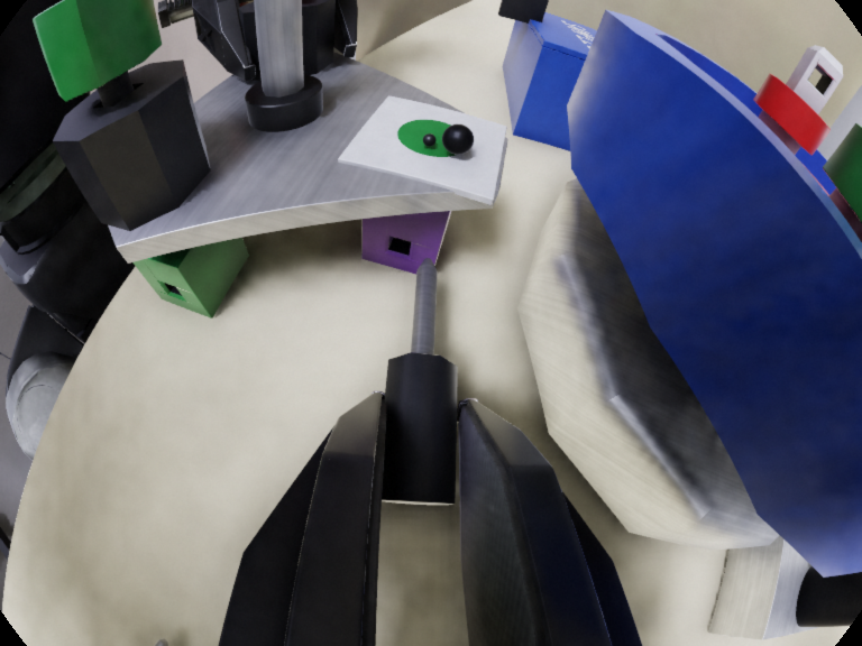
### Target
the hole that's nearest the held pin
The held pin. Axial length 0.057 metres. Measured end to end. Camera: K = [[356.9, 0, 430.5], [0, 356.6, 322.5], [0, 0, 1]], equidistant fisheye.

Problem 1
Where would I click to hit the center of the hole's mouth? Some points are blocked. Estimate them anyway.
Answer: [398, 247]
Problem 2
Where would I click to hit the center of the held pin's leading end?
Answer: [427, 259]
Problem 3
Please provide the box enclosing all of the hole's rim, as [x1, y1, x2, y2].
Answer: [387, 237, 410, 257]
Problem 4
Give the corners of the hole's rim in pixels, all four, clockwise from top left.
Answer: [388, 237], [410, 242], [408, 257], [387, 251]
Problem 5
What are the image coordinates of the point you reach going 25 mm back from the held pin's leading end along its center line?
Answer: [422, 349]
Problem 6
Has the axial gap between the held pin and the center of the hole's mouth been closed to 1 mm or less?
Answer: No
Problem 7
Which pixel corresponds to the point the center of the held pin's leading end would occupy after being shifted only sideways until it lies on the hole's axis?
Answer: [391, 264]
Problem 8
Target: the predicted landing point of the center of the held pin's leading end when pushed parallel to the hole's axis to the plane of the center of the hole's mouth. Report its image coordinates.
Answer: [433, 241]
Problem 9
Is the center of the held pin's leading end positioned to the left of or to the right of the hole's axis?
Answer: Right
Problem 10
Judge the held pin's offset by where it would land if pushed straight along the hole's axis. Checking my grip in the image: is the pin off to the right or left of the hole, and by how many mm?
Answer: Right, 8.3 mm
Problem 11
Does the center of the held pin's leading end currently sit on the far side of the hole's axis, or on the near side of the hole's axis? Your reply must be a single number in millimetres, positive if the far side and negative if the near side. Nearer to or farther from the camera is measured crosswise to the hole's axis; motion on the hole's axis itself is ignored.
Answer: -7.2
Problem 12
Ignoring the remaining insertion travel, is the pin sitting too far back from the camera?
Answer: No.
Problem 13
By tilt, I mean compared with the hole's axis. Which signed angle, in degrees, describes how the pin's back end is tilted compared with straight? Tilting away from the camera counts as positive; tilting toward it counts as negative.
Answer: -4°
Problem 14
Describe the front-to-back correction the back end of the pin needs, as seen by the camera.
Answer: Leaning away from the camera
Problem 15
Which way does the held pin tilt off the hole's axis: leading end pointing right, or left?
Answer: Left
